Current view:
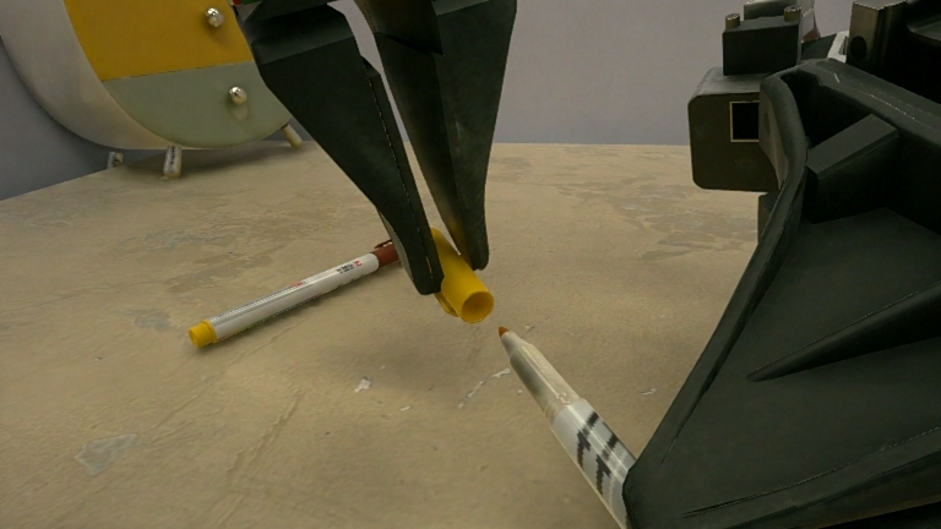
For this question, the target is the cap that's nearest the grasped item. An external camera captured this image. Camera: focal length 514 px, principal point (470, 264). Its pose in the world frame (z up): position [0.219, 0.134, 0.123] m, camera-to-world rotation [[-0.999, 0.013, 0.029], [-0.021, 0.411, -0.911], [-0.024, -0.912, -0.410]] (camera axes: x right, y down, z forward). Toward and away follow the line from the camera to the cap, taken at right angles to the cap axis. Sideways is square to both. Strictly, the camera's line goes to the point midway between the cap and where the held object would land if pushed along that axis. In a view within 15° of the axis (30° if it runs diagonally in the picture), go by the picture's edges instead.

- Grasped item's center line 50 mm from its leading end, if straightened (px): (616, 475)
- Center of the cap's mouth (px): (477, 307)
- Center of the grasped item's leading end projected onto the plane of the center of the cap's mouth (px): (485, 309)
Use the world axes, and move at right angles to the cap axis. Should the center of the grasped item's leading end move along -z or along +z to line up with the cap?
+z
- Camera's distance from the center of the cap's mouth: 14.3 cm
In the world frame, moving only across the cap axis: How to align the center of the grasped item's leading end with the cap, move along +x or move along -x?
+x
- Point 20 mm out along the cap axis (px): (510, 350)
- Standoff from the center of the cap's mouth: 9.2 mm
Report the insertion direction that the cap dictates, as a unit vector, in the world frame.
[0.41, -0.90, 0.11]
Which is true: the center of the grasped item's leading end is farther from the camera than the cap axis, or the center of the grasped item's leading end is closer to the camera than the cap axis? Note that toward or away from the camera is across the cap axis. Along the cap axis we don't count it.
Farther
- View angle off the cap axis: 42°
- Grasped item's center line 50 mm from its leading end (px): (616, 475)
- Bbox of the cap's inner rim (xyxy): [461, 292, 492, 321]
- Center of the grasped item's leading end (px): (500, 327)
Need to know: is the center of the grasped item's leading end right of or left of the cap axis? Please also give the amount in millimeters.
Right, 1.5 mm
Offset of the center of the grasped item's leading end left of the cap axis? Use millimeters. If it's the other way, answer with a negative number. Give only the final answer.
-1.5
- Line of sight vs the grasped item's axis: 45°
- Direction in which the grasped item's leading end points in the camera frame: [-0.40, -0.46, 0.79]
